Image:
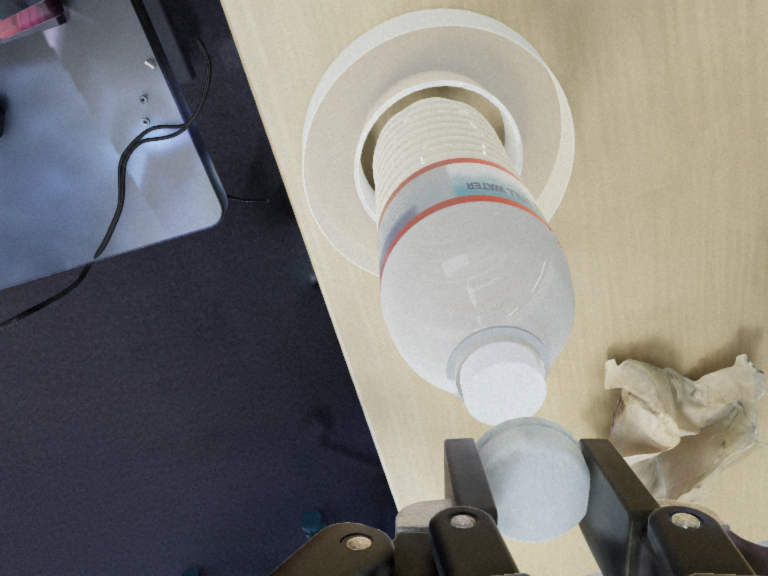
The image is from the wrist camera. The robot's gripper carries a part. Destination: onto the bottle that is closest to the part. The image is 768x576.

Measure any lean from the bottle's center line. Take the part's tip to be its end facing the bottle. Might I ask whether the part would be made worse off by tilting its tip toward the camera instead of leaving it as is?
No

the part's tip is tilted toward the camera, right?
no

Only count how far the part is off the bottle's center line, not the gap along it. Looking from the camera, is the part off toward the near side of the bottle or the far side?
Far side
